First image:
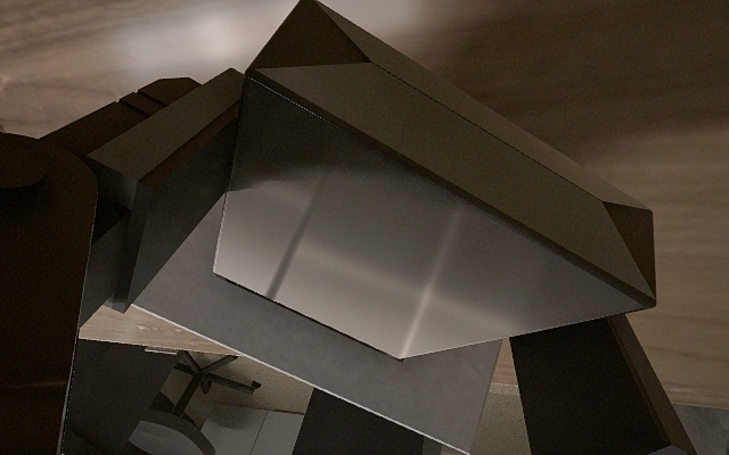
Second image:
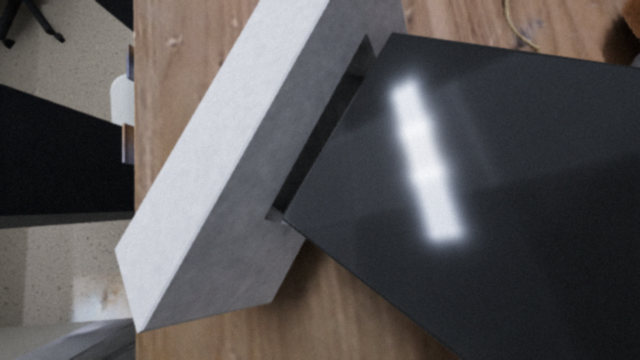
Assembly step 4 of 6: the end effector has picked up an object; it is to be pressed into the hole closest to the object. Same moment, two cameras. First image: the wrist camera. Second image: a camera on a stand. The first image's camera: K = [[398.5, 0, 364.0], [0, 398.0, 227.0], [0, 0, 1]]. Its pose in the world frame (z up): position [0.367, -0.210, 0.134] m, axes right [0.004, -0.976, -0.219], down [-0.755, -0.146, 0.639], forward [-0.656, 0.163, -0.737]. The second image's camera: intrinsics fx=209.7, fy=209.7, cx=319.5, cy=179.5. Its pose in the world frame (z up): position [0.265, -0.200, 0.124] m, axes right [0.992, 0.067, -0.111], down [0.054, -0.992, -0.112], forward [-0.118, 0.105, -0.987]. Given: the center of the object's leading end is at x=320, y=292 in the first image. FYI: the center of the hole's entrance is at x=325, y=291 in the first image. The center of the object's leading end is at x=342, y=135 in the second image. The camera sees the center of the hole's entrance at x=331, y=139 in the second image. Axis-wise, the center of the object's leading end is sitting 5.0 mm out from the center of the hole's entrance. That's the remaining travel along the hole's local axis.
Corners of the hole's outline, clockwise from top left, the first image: x=247, y=218, x=423, y=304, x=402, y=363, x=213, y=275
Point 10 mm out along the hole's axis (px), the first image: x=330, y=287
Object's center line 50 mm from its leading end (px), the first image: x=380, y=242
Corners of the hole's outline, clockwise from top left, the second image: x=366, y=32, x=383, y=78, x=303, y=228, x=263, y=219
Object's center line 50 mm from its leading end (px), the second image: x=511, y=209
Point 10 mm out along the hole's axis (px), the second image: x=353, y=146
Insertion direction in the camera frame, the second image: [-0.72, -0.36, 0.59]
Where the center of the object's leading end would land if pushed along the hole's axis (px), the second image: x=331, y=132
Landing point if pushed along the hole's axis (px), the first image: x=318, y=294
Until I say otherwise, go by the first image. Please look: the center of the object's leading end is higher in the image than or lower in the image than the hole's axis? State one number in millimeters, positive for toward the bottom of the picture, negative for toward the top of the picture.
1.1
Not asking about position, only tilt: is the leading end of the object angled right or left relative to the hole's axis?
Left
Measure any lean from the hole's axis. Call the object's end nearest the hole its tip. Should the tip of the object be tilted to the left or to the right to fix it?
The tip should be tilted to the right.
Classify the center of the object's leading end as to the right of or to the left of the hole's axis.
Left
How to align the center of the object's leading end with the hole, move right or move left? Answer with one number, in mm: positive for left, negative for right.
-2.4
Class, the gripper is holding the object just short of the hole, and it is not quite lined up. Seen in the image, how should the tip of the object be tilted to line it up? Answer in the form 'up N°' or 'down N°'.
up 7.2°
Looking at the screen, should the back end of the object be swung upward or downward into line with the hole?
downward
